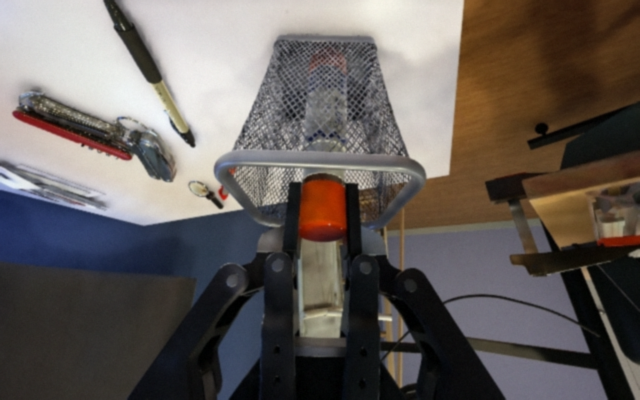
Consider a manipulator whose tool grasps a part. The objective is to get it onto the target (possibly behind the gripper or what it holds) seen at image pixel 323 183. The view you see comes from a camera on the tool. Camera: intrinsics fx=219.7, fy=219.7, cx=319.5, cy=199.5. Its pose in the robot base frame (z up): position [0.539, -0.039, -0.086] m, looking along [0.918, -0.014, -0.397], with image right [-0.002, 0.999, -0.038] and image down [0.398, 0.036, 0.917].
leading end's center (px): (322, 193)
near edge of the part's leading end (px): (323, 179)
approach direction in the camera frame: [0.04, -0.92, 0.40]
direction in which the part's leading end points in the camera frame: [0.03, -0.87, 0.50]
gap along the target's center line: 4 mm
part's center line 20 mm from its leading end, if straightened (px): (321, 227)
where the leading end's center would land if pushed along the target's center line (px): (323, 186)
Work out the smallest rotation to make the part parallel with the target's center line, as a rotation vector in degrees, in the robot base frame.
[1, 6, 0]
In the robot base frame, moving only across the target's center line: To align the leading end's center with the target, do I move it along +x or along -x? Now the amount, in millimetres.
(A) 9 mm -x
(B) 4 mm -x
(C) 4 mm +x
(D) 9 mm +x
B
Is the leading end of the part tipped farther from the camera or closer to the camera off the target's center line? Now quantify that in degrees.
farther, 6.3 deg
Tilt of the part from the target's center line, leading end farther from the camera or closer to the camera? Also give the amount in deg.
farther, 6.3 deg
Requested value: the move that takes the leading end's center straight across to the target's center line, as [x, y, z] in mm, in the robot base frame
[-4.2, 0.1, 0.0]
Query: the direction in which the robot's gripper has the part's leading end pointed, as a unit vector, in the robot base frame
[0.11, -0.01, -0.99]
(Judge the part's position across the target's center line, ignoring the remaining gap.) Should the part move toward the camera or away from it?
toward
